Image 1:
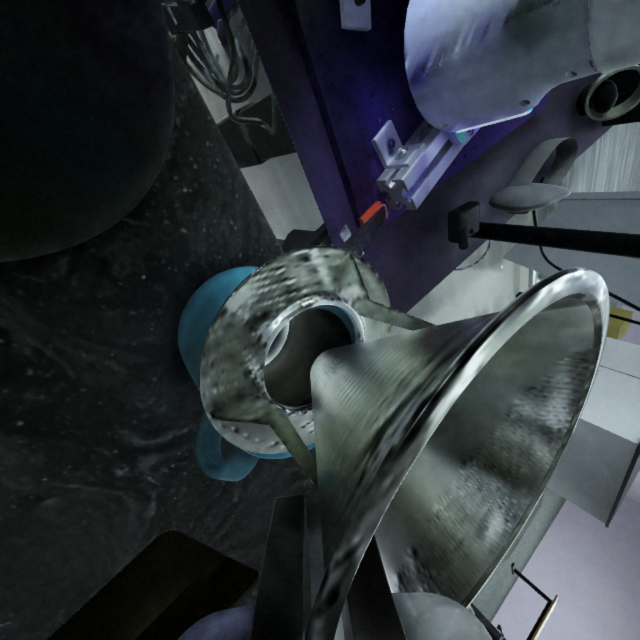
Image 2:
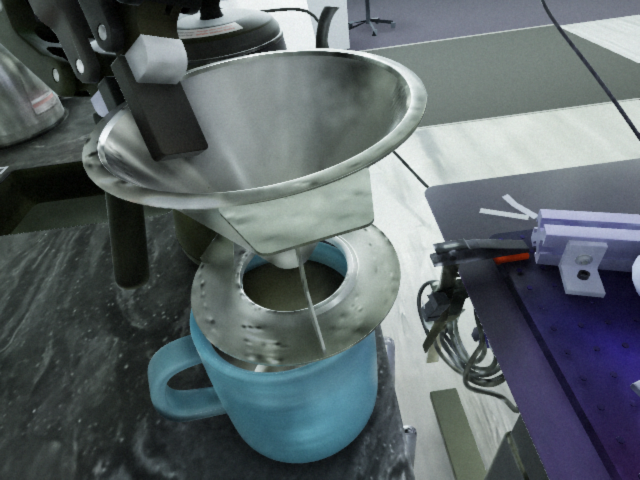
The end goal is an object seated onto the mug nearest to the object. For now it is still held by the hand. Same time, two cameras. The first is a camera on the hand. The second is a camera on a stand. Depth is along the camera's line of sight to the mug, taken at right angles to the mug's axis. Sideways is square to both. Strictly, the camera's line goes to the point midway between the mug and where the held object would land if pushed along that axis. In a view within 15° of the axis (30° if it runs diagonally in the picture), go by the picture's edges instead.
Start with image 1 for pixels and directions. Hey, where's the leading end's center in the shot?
x=312, y=356

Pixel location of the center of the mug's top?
x=309, y=383

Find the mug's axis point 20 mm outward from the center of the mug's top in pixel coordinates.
x=334, y=405

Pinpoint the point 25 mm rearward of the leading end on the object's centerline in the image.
x=348, y=383

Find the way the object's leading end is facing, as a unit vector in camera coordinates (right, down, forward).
[-0.57, -0.32, 0.76]

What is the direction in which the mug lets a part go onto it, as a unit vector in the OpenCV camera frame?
[-0.56, -0.30, 0.77]

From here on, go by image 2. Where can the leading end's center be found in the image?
x=294, y=272

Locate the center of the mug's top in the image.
x=279, y=296

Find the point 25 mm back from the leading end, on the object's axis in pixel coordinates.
x=285, y=232

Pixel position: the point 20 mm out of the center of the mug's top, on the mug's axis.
x=270, y=265

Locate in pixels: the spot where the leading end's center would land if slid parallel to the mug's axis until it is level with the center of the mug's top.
x=295, y=275

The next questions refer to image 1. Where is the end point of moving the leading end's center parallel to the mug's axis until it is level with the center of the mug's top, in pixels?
x=310, y=355

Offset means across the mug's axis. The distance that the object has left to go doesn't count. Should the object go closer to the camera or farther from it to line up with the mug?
Farther

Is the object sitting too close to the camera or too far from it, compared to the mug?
Too close

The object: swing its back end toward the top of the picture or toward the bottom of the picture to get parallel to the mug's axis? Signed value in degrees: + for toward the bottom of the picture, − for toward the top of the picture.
-1

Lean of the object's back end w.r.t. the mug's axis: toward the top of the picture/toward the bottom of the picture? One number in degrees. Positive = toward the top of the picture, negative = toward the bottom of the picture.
-1

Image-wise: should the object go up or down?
Down

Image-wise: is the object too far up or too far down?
Too far up

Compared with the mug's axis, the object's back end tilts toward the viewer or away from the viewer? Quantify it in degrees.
1° away

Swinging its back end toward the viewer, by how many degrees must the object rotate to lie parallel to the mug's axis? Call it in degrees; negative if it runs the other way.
1

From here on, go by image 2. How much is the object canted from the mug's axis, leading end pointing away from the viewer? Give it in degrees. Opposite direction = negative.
1

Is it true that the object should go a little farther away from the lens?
No

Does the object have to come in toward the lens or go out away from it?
in

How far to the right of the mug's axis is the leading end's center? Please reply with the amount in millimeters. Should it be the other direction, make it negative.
9.5

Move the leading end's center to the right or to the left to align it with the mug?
Left
